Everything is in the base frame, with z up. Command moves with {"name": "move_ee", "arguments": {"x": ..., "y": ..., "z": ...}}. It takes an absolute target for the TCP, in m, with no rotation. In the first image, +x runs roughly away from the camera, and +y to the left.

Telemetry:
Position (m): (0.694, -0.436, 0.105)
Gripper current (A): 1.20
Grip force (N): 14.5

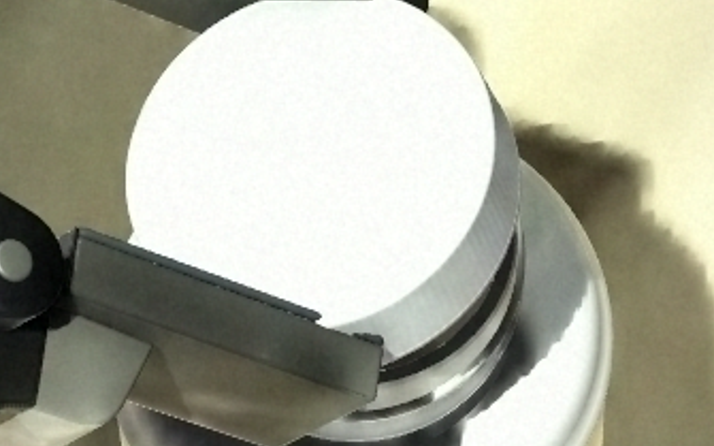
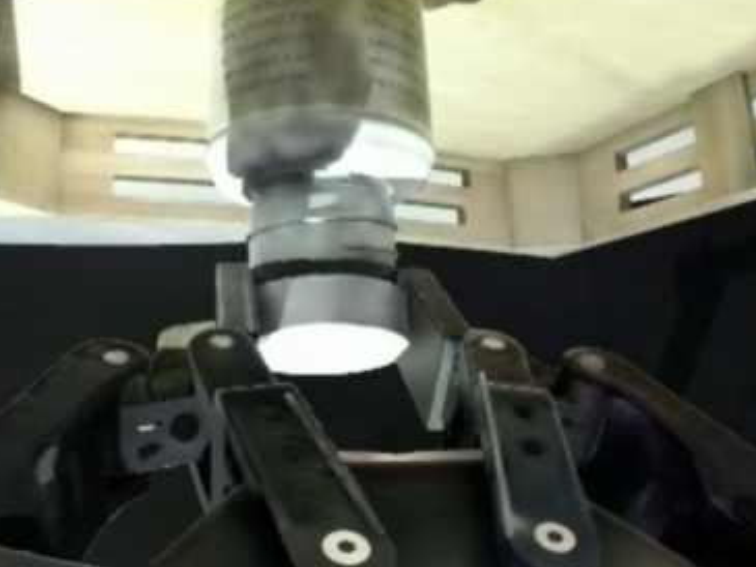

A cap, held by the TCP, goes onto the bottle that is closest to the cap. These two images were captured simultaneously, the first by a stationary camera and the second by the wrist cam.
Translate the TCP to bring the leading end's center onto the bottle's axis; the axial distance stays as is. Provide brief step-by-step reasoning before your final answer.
Now at (0.694, -0.436, 0.105)
Move by (0.000, -0.002, 0.000)
x: 0.694 + 0.000 = 0.694
y: -0.436 - 0.002 = -0.438
z: 0.105 + 0.000 = 0.105
=> {"name": "move_ee", "arguments": {"x": 0.694, "y": -0.438, "z": 0.105}}
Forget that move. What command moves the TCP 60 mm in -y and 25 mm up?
{"name": "move_ee", "arguments": {"x": 0.694, "y": -0.496, "z": 0.130}}
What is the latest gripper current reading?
1.20 A
